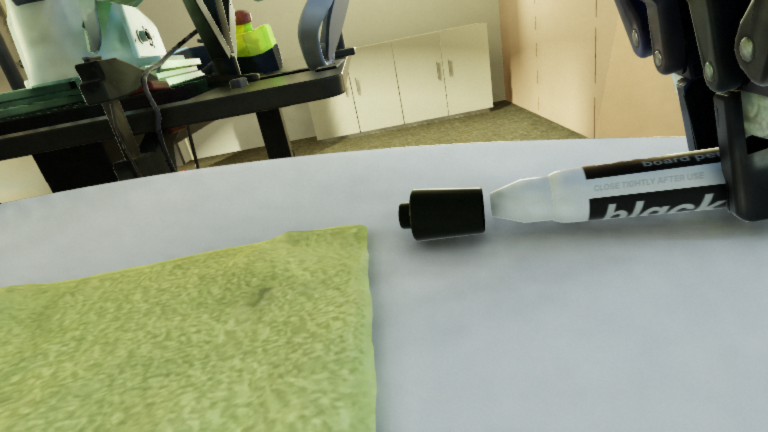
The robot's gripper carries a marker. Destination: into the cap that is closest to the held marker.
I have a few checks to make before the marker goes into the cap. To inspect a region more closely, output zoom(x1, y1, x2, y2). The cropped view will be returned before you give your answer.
zoom(450, 110, 630, 290)
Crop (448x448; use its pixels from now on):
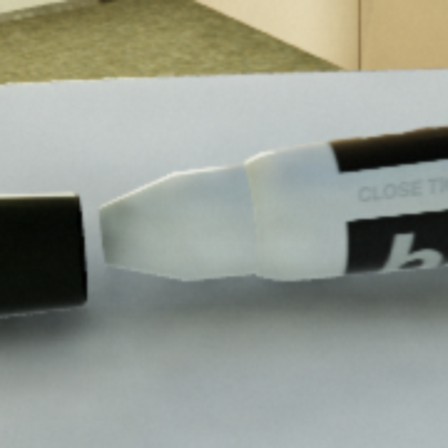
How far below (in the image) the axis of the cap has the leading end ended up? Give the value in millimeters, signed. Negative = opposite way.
-1.7
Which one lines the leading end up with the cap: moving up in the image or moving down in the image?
Down
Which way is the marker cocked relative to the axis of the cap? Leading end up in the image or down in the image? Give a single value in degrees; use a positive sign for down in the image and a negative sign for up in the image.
+2.5
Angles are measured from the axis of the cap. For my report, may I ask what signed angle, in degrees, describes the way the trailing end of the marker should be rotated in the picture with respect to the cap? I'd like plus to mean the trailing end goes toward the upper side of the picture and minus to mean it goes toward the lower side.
-2.5°
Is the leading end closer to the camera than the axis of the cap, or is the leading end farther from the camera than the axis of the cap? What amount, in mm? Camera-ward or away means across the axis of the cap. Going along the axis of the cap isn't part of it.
Can't tell exactly from this view: probably between 12.0 mm closer and 13.0 mm farther. A closer look or another angle would help.
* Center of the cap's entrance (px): (80, 250)
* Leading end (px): (102, 235)
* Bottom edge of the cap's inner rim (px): (84, 305)
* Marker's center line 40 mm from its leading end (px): (432, 197)
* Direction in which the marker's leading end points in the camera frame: [-0.95, 0.11, 0.29]
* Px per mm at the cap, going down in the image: 7.5
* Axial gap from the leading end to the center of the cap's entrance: 2.8 mm
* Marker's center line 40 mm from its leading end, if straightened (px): (433, 210)
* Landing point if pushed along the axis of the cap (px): (80, 237)
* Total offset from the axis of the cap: 3.4 mm
